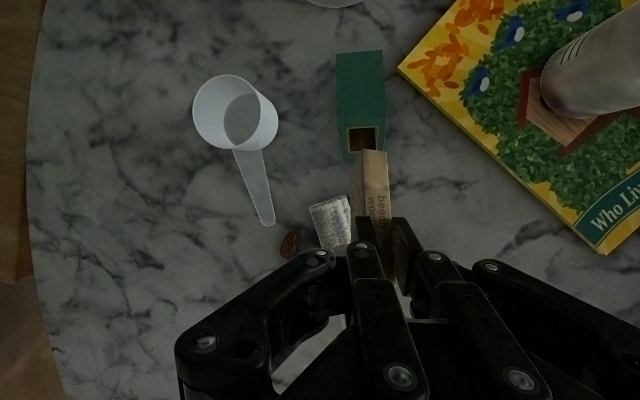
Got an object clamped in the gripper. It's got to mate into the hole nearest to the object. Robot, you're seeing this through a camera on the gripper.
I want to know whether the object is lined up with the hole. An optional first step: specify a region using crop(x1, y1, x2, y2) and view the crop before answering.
crop(270, 90, 430, 250)
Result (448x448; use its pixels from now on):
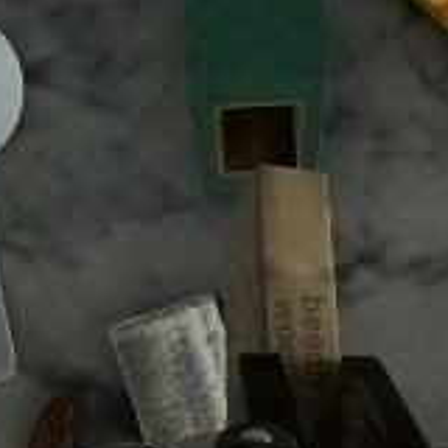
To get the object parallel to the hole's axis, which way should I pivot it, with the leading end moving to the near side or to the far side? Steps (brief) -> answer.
If it were straight, the object would be seen about 63° from end-on
It's seen about 59° from end-on
Its tail end leans 63 - 59 = 4° to the near side, so its leading end points to the far side
Answer: Near side
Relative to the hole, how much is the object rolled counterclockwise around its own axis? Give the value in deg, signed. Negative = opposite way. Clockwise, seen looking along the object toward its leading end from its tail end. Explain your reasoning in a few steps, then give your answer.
Across its leading end, its midline runs from (238, 194) to (304, 203)
Matched to the hole, that would run from (237, 200) to (306, 197)
So it's rolled about 19° clockwise
Answer: -19
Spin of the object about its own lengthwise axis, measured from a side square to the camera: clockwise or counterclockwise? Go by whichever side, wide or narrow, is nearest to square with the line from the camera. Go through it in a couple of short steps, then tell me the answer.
Across its leading end, its midline runs from (238, 194) to (304, 203)
Square to the camera, that would run from (237, 200) to (307, 196)
So it's rolled about 20° clockwise
Answer: Clockwise
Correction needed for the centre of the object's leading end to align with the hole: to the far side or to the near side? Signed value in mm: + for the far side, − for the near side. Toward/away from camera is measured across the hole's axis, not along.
4.1
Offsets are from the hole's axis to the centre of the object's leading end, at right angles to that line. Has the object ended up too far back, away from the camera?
No
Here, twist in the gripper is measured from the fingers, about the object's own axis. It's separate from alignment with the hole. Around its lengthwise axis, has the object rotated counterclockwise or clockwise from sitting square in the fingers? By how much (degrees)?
Clockwise, 10°
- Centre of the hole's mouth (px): (258, 140)
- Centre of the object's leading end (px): (271, 198)
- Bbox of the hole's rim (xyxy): [216, 104, 299, 172]
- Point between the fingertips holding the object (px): (300, 402)
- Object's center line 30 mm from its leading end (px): (278, 331)
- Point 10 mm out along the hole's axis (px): (260, 181)
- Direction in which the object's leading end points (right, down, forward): [0.02, -0.91, 0.42]
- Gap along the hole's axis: 16.3 mm
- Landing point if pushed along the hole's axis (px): (269, 130)
